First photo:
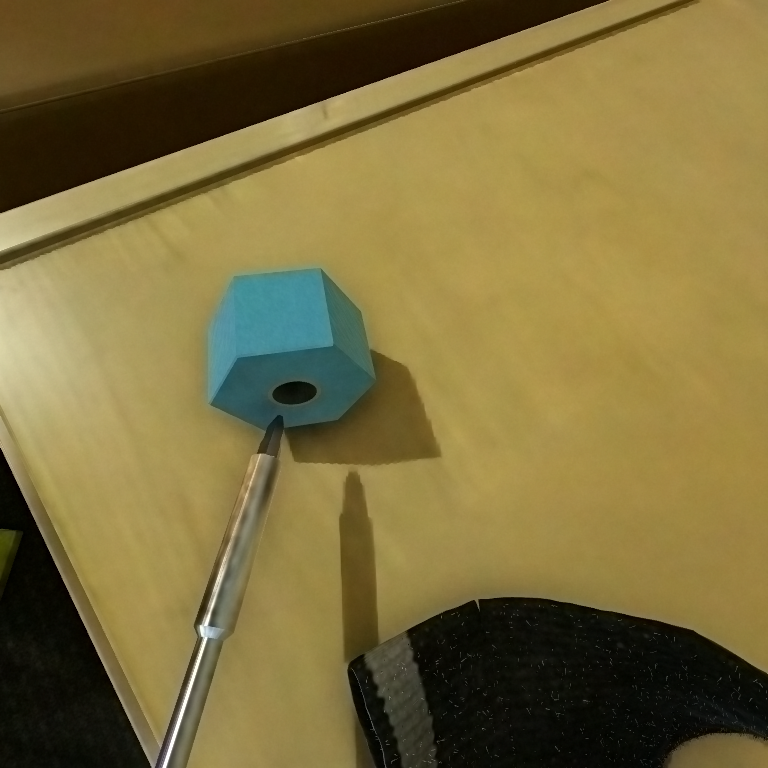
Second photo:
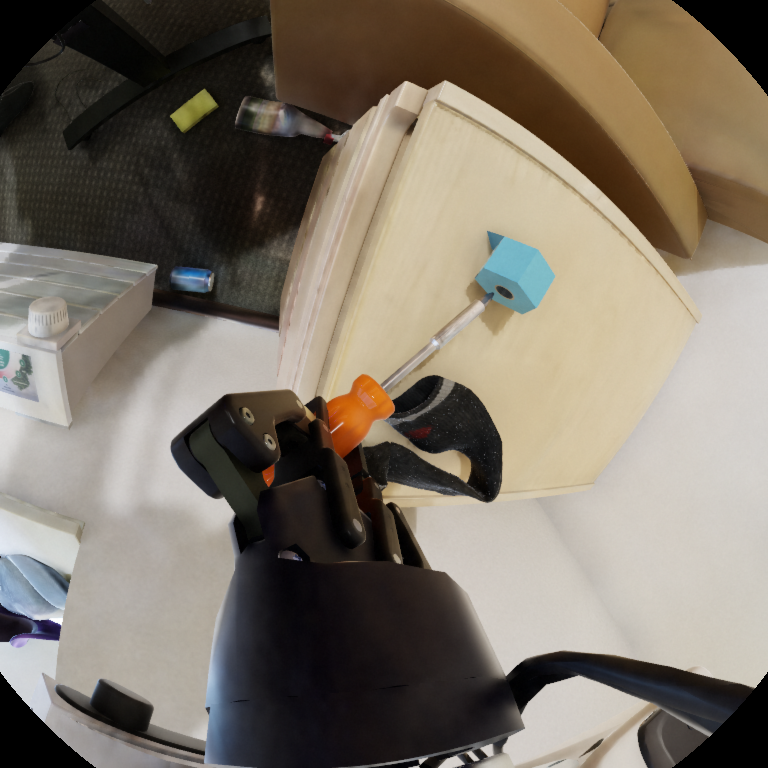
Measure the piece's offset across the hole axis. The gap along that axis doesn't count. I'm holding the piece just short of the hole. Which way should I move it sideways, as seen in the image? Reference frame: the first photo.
Right.
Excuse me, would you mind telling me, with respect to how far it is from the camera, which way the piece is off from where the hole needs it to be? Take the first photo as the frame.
Too far from the camera
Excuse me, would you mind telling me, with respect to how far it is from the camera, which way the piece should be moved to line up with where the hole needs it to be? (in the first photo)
Nearer the camera
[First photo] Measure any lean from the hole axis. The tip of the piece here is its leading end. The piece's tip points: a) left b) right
b
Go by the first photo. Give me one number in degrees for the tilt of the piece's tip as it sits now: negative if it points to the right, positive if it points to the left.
-19.0°
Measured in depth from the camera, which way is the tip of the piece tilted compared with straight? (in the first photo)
Away from the camera
